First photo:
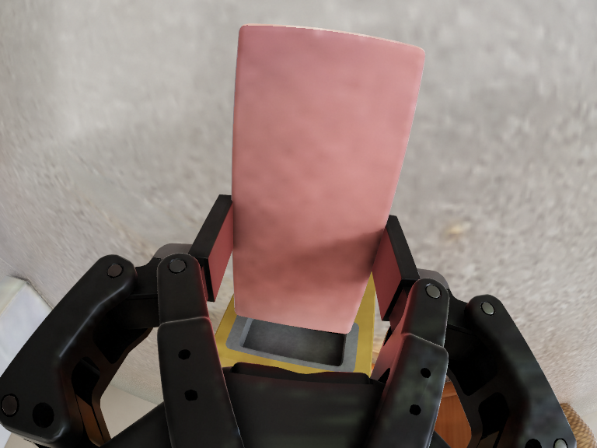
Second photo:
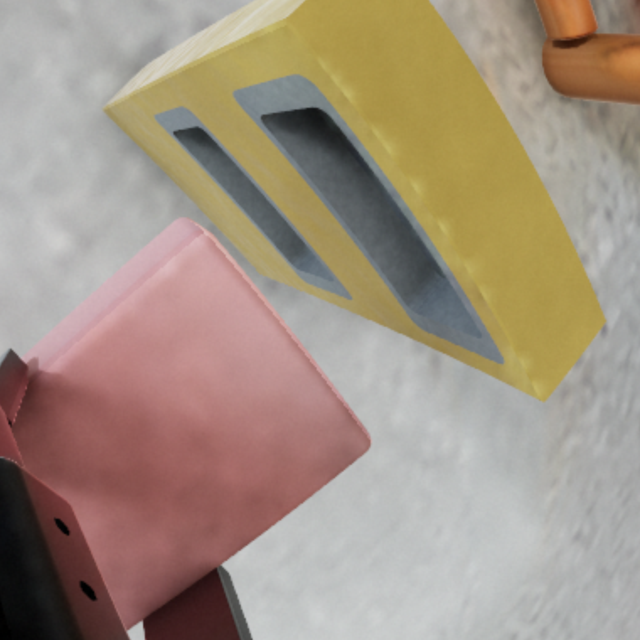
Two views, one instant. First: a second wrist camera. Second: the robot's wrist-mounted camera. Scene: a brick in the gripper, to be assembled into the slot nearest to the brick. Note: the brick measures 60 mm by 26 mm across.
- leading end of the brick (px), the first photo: (294, 309)
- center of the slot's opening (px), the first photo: (293, 336)
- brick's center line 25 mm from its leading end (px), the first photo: (299, 275)
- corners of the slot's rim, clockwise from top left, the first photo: (251, 307), (347, 325), (342, 367), (237, 345)
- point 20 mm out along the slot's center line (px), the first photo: (294, 319)
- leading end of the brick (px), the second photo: (284, 326)
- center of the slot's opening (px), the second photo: (376, 225)
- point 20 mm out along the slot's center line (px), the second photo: (317, 290)
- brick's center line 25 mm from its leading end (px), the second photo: (193, 402)
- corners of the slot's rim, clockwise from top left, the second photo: (256, 115), (321, 105), (486, 342), (410, 311)
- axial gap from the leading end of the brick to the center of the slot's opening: 31 mm
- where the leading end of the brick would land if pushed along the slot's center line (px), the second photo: (378, 225)
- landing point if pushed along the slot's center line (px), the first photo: (293, 337)

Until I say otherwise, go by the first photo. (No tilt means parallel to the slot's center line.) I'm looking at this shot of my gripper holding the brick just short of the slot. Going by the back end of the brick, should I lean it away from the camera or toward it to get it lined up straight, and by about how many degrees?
Toward the camera, 7°

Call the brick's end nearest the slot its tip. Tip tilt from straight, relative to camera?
7° toward the camera.

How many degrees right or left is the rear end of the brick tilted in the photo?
4° right.

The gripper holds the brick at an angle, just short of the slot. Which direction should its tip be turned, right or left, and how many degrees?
Right, 4 degrees

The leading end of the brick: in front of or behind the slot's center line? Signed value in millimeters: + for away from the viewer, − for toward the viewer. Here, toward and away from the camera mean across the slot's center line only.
-1

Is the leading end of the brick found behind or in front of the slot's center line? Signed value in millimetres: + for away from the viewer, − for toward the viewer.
-1

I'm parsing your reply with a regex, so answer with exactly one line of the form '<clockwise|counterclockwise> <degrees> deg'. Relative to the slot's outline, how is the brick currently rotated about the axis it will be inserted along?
counterclockwise 4 deg

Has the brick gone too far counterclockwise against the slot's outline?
Yes

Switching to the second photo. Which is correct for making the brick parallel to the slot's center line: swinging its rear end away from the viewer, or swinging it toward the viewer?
toward
